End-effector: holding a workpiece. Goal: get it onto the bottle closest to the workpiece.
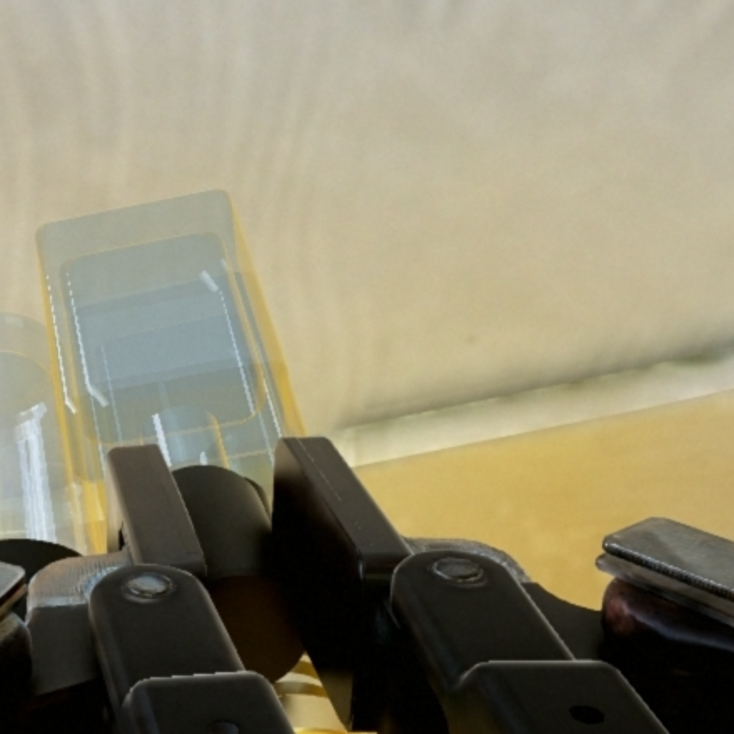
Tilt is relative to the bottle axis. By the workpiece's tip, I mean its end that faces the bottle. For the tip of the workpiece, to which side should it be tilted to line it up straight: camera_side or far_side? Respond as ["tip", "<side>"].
["tip", "camera_side"]
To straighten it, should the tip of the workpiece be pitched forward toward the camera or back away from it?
The tip should be pitched forward toward the camera.
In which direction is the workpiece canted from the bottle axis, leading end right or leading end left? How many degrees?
4 degrees left
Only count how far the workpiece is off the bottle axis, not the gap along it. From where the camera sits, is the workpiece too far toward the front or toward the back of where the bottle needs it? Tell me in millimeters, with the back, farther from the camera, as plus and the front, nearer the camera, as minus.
-2.4 mm
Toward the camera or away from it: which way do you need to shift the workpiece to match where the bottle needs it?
Away
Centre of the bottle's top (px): (191, 488)
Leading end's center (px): (197, 522)
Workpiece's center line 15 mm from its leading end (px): (217, 581)
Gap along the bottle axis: 8.8 mm
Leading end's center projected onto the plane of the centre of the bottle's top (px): (187, 478)
